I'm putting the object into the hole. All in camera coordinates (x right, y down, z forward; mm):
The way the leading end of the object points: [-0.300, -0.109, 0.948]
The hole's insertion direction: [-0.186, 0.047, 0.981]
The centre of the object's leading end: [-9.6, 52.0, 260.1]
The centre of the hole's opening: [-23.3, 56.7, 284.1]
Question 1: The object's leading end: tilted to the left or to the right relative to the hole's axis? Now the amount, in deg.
7 deg left
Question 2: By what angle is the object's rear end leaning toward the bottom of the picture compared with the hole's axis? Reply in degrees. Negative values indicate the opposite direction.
9
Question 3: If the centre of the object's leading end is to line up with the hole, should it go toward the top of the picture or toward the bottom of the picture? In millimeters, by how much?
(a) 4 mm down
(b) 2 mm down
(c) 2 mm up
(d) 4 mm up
a
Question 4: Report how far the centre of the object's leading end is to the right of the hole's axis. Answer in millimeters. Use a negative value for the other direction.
9
